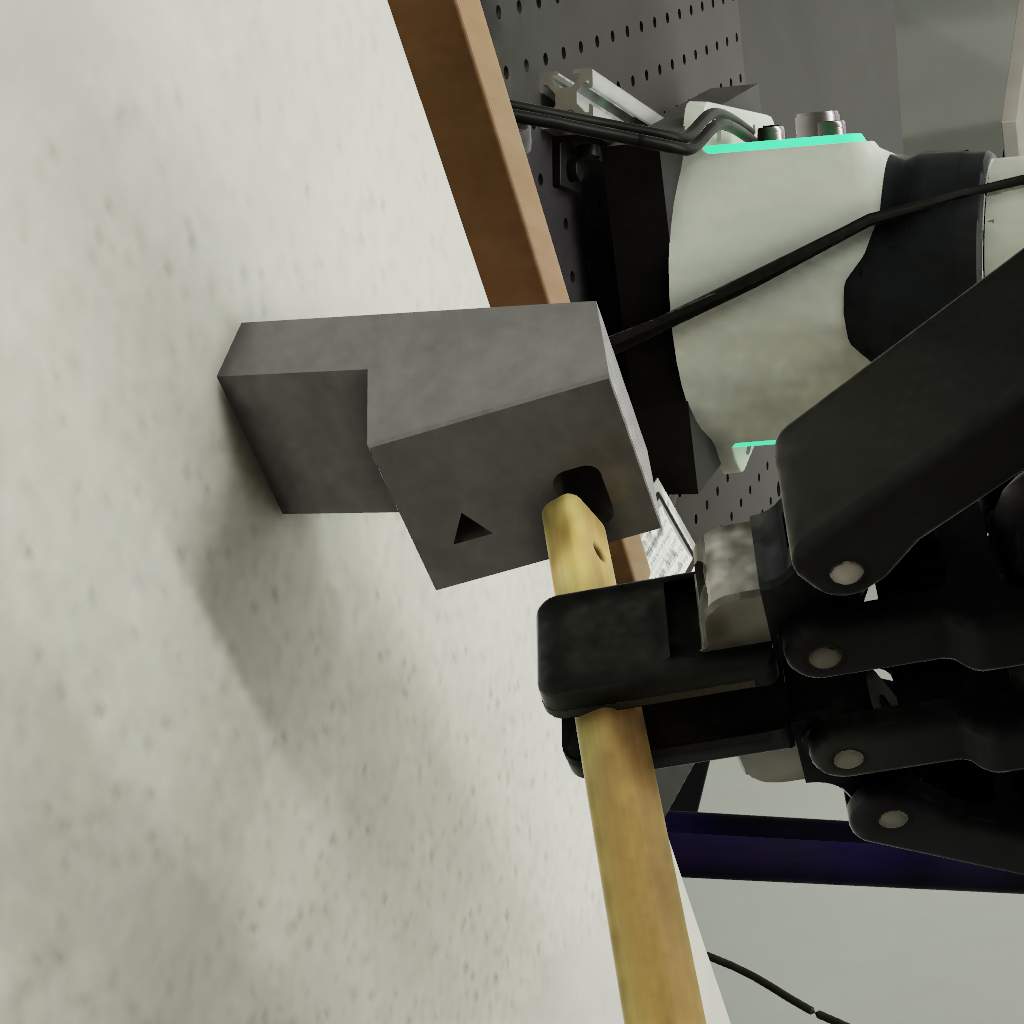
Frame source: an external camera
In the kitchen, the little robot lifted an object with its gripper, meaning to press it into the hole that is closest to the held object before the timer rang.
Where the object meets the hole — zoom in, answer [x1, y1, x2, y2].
[460, 420, 640, 600]
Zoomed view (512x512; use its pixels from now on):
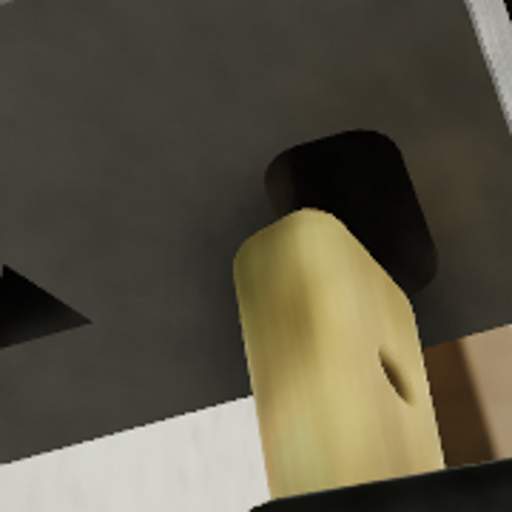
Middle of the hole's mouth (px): (352, 221)
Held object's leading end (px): (318, 266)
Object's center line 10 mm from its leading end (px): (338, 372)
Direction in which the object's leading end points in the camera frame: [-0.10, -0.67, 0.74]
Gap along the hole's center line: 0.0019 m
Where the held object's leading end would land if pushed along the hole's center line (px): (316, 247)
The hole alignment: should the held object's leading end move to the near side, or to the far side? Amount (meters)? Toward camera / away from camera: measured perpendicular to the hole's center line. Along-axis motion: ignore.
0.0017 m to the near side
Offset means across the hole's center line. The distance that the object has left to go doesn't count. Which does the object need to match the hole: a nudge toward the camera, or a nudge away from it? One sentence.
It needs a nudge toward the camera.
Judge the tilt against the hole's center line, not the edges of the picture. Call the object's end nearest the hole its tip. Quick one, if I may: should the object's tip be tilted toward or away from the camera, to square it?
Away
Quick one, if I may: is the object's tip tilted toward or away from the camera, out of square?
Toward
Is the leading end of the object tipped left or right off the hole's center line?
Left
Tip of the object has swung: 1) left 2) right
1
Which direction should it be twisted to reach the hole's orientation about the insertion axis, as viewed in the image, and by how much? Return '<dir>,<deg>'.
clockwise,16
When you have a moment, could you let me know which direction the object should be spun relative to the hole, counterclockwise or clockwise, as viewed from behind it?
Clockwise
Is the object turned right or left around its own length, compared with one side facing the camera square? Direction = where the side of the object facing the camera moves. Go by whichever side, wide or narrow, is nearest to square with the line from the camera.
Left
